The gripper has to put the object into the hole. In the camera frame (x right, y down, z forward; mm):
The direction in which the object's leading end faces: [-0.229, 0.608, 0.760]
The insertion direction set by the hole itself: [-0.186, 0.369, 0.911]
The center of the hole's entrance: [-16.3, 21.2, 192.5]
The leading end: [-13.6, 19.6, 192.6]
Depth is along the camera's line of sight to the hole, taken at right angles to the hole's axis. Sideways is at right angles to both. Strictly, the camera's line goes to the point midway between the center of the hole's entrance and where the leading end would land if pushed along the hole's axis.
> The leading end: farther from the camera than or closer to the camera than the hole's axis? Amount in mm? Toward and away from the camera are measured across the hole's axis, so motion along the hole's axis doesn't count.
farther, 2 mm
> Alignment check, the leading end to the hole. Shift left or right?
left
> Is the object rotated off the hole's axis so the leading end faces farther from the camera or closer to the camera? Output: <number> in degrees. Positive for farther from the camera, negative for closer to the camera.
-16
